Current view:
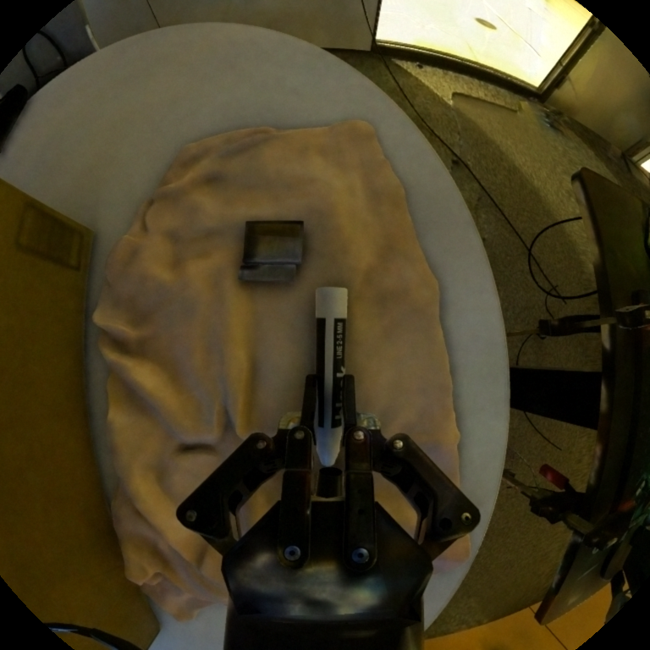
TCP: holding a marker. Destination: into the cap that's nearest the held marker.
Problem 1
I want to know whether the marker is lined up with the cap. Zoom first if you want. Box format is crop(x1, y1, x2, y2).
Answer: crop(280, 390, 390, 500)
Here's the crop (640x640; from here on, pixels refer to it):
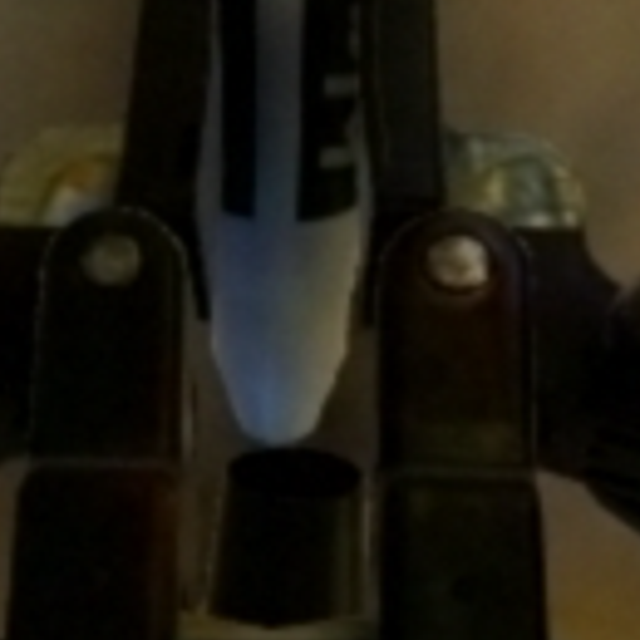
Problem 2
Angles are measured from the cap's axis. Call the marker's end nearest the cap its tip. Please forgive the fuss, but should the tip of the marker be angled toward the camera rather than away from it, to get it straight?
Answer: Yes
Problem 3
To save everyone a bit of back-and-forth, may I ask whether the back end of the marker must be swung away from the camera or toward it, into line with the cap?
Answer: Away
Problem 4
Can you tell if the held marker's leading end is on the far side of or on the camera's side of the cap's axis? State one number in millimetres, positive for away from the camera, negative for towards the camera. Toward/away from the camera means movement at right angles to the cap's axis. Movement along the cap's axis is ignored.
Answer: 0
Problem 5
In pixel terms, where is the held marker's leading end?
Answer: (276, 423)
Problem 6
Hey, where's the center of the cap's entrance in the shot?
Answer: (294, 473)
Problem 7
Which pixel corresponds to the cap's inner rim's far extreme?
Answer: (295, 448)
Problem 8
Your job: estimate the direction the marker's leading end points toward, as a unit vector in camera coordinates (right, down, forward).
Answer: [-0.02, 1.00, 0.04]
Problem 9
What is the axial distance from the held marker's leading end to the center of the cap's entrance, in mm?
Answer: 6 mm
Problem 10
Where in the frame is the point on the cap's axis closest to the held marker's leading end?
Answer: (297, 425)
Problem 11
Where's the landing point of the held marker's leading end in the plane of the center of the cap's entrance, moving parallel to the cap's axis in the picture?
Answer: (274, 471)
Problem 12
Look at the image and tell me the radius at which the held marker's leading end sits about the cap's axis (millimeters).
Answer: 2 mm
